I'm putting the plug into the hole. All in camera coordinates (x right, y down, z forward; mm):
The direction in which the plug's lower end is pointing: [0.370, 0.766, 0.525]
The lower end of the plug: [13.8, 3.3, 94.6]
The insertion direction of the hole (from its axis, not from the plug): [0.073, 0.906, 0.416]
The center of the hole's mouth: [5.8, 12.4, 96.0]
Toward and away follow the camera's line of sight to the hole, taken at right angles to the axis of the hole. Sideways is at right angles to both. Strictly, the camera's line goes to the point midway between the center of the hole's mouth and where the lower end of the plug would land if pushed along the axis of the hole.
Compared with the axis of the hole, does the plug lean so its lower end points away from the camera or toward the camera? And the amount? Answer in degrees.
away, 11°

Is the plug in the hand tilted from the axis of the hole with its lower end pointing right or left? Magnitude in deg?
right, 17°

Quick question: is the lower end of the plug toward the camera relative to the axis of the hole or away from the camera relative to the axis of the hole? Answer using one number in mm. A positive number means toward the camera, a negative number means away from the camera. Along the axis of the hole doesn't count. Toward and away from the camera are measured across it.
-3.1

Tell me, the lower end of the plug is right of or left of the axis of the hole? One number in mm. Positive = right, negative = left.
8.4
